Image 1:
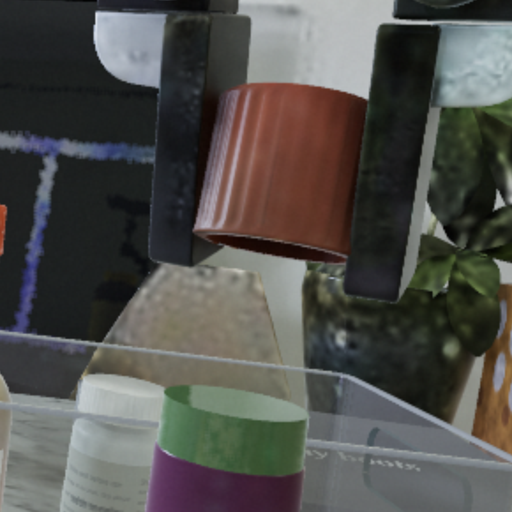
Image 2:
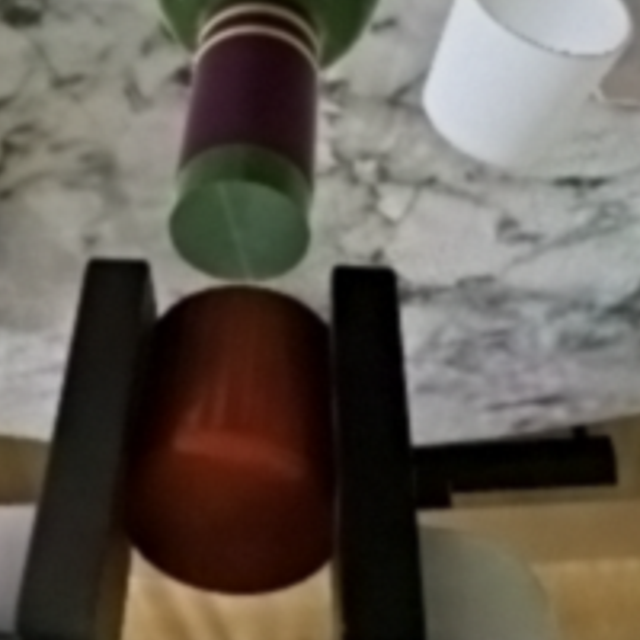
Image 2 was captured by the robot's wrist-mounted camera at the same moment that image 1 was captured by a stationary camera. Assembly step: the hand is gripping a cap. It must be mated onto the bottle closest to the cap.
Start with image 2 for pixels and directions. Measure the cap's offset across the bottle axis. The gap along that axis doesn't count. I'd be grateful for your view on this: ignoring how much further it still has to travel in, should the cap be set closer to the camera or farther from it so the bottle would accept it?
farther
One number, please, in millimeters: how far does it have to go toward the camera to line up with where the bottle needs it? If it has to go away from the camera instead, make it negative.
-2.1 mm
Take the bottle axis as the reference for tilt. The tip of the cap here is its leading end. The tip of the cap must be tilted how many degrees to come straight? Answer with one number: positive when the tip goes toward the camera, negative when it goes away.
+8.5°
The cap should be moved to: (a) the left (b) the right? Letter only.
a
